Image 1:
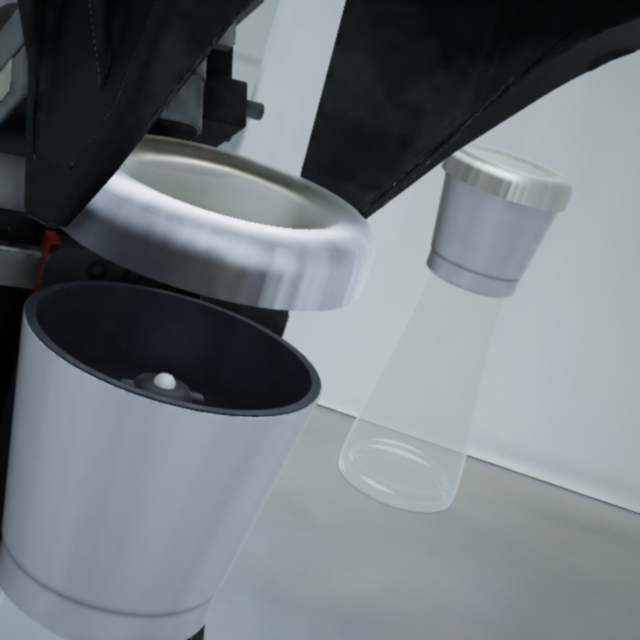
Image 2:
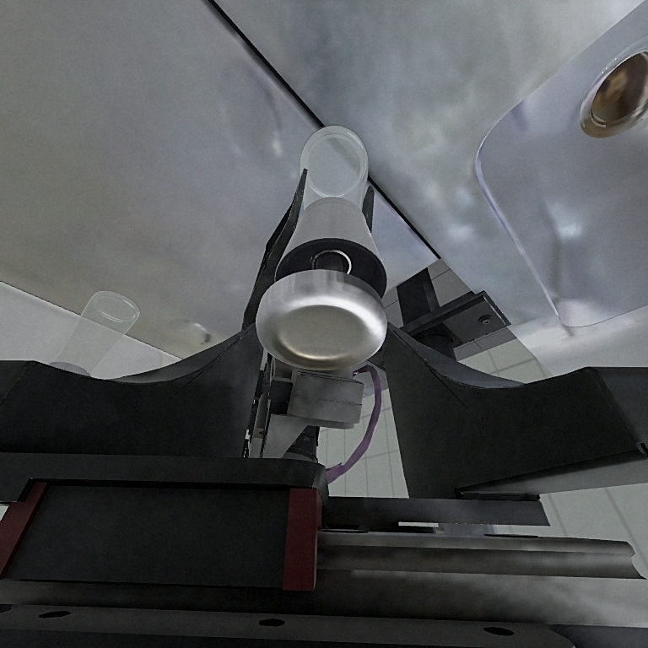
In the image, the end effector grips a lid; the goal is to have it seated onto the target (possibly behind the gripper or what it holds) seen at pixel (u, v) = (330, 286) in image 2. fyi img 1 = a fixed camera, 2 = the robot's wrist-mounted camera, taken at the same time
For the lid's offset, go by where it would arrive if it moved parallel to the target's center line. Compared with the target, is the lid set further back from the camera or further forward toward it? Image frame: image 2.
Further back
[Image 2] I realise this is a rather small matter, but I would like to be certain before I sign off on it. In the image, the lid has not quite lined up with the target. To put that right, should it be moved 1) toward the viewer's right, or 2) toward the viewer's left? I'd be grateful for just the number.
1
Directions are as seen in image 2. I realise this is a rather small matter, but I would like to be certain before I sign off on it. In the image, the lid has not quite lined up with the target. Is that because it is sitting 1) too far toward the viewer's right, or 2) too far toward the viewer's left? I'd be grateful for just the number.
2
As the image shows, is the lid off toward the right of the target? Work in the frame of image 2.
No
